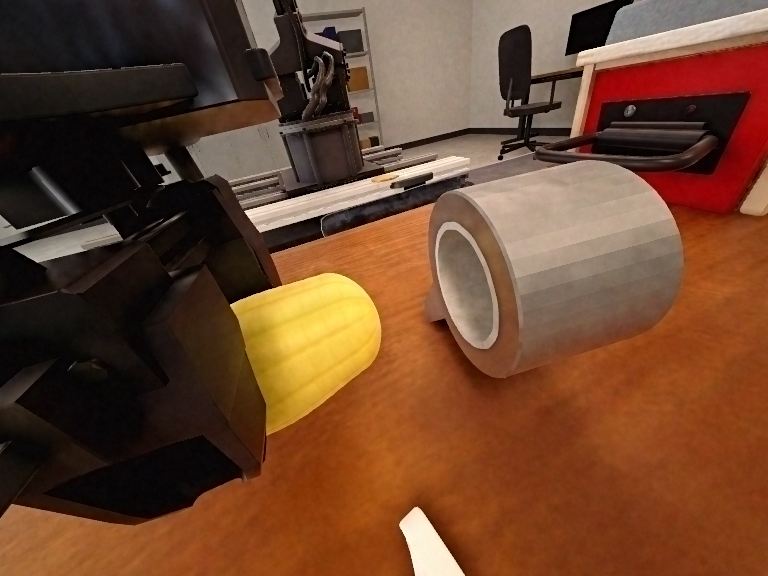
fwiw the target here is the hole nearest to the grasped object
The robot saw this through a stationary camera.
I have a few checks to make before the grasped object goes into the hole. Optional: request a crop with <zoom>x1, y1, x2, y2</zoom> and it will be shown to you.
<zoom>190, 120, 580, 510</zoom>
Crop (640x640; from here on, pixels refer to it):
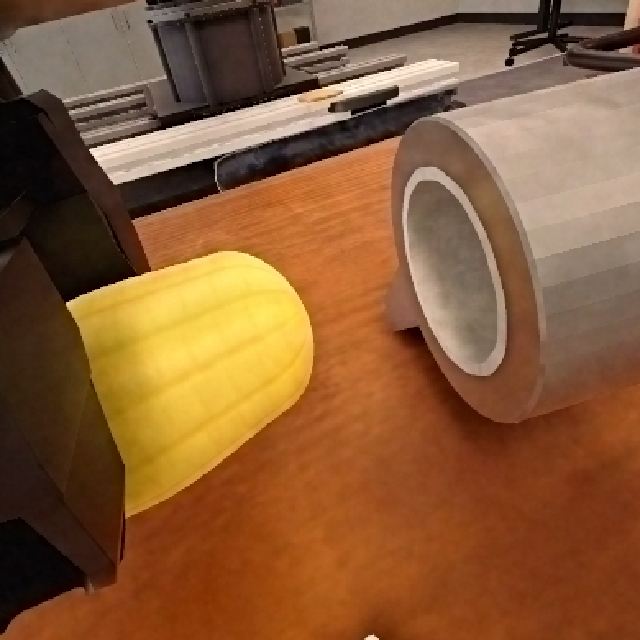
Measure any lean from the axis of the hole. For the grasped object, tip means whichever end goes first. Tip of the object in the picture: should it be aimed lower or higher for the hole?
lower
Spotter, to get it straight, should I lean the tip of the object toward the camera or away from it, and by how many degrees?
Toward the camera, 2°
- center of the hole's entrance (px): (444,272)
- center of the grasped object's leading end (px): (304,308)
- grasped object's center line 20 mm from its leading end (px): (196,358)
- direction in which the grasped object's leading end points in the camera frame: [0.90, -0.42, 0.14]
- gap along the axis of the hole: 26 mm
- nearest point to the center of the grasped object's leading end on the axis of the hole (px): (304,310)
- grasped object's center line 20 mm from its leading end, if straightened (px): (190,338)
